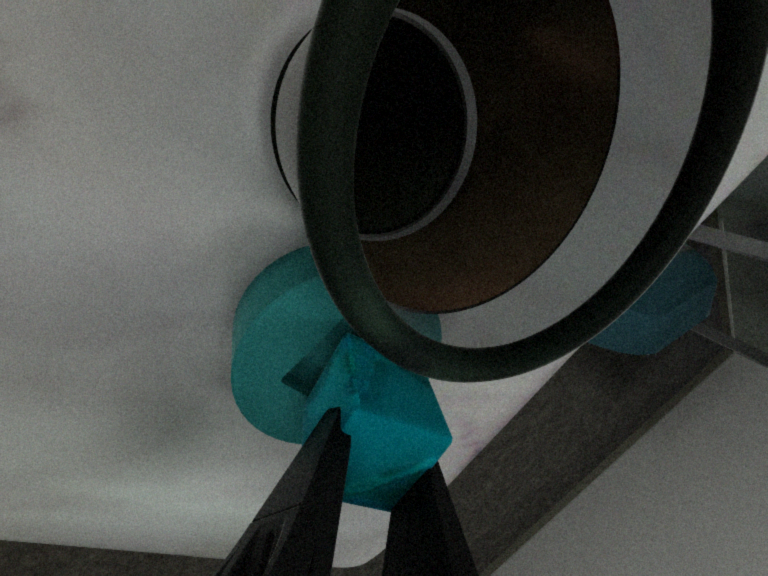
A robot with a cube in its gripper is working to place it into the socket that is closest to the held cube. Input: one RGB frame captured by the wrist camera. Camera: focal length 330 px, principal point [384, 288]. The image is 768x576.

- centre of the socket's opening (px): [348, 367]
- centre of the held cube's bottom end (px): [362, 383]
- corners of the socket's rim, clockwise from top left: [276, 379], [353, 308], [410, 357], [344, 417]
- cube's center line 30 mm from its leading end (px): [375, 440]
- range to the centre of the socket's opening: 15.1 cm
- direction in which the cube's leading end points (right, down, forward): [-0.20, -0.39, 0.90]
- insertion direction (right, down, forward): [-0.36, -0.44, 0.82]
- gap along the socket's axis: 9.0 mm
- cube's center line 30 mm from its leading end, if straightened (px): [388, 441]
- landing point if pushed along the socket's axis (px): [356, 370]
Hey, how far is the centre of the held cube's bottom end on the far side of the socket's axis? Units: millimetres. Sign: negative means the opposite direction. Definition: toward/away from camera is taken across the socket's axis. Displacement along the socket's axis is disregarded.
3.5
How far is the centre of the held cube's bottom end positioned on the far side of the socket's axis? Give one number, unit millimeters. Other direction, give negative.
3.5
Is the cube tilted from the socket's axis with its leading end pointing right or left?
right
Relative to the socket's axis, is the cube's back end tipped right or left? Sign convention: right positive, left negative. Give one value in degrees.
-8
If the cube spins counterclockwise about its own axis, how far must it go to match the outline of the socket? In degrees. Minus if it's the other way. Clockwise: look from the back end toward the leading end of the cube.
-18
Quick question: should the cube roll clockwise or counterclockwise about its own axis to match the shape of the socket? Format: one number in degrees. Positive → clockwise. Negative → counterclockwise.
18
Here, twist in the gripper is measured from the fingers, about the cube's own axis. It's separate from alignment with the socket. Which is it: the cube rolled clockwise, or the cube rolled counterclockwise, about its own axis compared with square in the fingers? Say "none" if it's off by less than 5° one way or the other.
counterclockwise
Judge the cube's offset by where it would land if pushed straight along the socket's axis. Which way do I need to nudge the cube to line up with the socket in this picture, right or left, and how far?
Left, 2.8 mm
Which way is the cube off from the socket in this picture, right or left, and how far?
Right, 2.8 mm
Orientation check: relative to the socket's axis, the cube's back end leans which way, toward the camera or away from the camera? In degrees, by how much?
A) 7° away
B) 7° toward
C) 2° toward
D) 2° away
B
